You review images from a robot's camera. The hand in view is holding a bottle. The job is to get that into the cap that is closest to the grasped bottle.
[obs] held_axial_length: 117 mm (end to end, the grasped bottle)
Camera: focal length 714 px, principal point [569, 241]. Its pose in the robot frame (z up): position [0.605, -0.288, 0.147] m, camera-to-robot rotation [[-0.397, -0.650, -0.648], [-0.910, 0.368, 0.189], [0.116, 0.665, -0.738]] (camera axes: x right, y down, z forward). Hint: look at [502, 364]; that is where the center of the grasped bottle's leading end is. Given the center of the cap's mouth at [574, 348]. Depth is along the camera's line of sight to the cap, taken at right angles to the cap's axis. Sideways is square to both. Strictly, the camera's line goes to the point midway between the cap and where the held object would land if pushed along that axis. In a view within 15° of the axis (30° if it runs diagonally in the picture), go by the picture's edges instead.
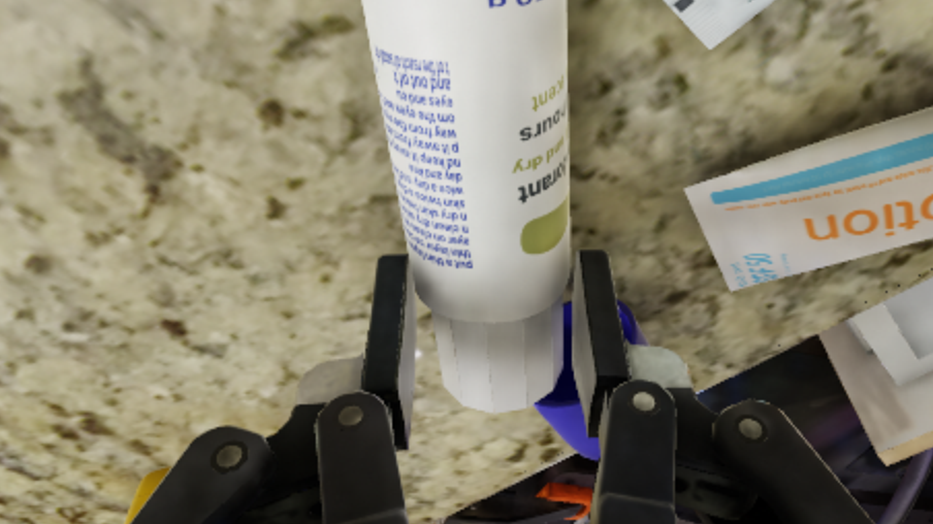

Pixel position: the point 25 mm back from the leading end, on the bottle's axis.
[495, 295]

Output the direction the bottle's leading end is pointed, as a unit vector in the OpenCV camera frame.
[0.00, 0.78, 0.62]

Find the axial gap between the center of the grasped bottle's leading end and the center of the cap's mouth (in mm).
11.7

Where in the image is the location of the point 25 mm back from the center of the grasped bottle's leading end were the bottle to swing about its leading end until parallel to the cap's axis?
[455, 308]

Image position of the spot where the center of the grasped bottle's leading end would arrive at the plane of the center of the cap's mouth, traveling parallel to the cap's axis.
[521, 387]

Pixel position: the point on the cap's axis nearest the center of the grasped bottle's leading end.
[557, 323]

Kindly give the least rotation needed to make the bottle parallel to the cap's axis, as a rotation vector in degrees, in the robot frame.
[0, -3, 24]

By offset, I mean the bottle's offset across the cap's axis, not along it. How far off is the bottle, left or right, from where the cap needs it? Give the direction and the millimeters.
18.3 mm left

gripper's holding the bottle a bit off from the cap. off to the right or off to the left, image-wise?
to the left

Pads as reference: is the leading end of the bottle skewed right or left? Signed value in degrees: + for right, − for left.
+3.6

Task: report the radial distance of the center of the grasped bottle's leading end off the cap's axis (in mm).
18.3
